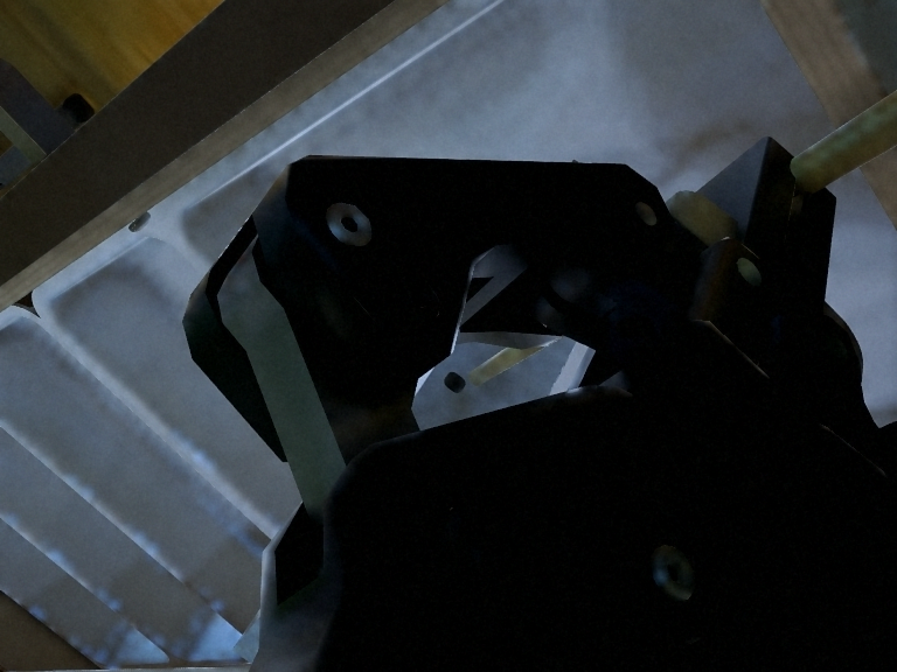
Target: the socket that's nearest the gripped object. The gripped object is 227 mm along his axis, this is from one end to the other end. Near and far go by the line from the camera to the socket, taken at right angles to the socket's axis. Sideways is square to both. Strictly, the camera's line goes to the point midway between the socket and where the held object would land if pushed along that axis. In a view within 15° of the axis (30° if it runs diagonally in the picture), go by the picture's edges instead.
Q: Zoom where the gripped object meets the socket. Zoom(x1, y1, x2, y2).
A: zoom(390, 320, 510, 440)
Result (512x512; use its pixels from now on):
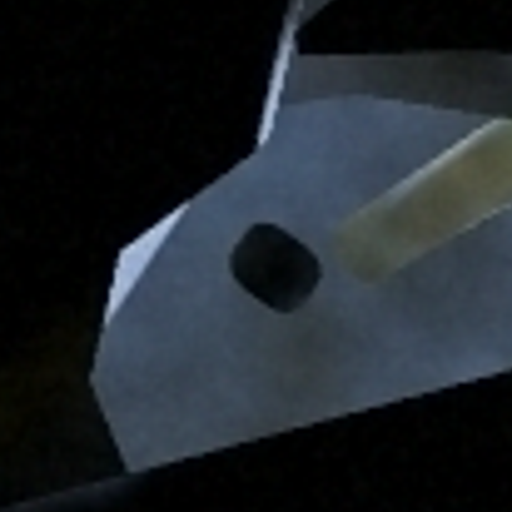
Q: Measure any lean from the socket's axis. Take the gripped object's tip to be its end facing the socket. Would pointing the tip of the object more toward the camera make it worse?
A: No
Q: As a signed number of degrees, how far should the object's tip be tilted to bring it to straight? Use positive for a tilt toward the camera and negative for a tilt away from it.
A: +6°
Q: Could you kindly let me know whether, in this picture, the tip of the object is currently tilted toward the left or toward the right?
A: The tip is tilted toward the left.
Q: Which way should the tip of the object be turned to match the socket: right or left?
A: Right
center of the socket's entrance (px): x=275, y=267
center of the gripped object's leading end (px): x=363, y=248
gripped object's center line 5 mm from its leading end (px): x=402, y=224
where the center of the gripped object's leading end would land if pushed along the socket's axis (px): x=334, y=282
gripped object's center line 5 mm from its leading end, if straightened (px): x=397, y=209
